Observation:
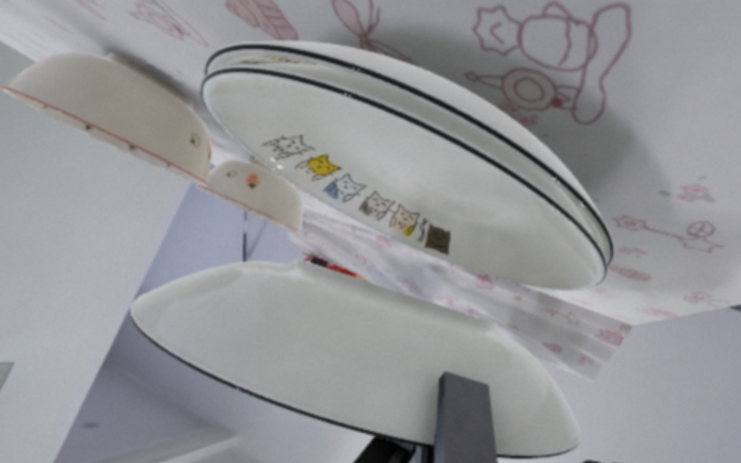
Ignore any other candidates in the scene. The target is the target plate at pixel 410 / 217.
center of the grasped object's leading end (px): [399, 291]
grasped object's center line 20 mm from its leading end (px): [387, 327]
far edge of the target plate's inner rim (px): [403, 241]
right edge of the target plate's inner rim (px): [564, 287]
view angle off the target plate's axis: 77.6°
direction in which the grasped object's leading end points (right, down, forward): [0.31, -0.95, 0.07]
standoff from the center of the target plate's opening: 0.0402 m
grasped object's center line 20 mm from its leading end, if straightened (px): [384, 326]
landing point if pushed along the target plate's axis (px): [428, 224]
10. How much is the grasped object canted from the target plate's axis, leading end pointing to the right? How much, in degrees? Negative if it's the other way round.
-5.0
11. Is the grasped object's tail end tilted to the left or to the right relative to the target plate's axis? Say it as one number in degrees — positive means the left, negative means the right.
-5.0
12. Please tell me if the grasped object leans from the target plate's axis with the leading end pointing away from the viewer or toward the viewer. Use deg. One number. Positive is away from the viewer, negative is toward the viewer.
-0.2
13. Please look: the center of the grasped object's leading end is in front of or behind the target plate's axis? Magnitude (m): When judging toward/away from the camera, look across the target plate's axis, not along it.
Can't tell exactly from this view: somewhere between 0.0130 m in front and 0.0030 m behind. I'd look again from closer, or from another side.
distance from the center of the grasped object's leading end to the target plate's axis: 0.0108 m
